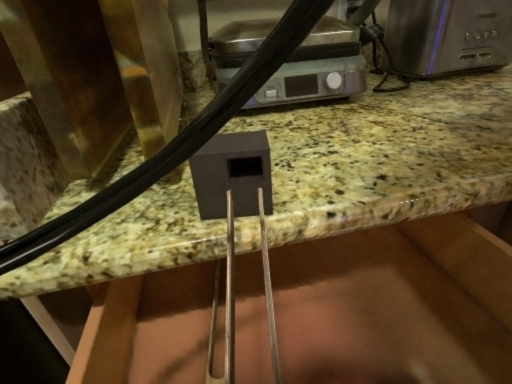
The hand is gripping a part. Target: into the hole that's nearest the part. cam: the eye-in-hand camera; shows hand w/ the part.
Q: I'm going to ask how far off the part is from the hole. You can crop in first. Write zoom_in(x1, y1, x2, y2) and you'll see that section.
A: zoom_in(150, 140, 340, 330)
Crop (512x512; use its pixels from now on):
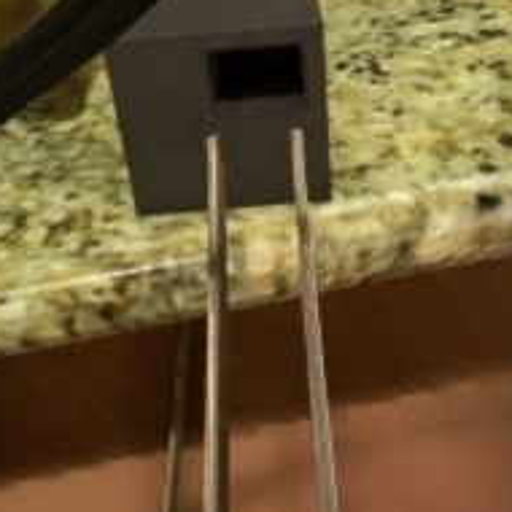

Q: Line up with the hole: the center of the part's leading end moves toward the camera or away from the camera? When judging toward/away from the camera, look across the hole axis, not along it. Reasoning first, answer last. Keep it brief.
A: Leading end at [257, 153], hole at [257, 81]
Gap along the axis ≈ 31.0 mm
Pushed straight in, it lands at [255, 100]
Its miss has a component of 19.0 px away from the camera
Scale that way ≈ 2.94 px/mm
Offset = 19.0 / 2.94 = 6.5 mm
Answer: toward

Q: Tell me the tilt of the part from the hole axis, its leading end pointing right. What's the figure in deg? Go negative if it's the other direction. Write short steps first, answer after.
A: Leading end at [257, 153]
50 mm back along its center line: [263, 311]
If it were straight, that would be at [261, 273]
The difference has a component of 0.4 px right
At about 4.54 px/mm, that's 0.4 / 4.54 = 0.1 mm
Its tail end leans asin(0.1 / 50) = 0° that way
Answer: 0

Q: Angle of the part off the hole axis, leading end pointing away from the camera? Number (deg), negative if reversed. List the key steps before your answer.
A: If it were straight, the part would be seen about 31° from end-on
It's seen about 46° from end-on
Its tail end leans 46 - 31 = 15° away from the camera, so its leading end points toward the camera
Answer: -15

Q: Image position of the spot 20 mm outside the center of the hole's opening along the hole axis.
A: [258, 112]

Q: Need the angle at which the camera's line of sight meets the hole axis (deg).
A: 26°

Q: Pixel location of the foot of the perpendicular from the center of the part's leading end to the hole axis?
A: [259, 132]

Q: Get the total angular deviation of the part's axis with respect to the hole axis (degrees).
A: 14°
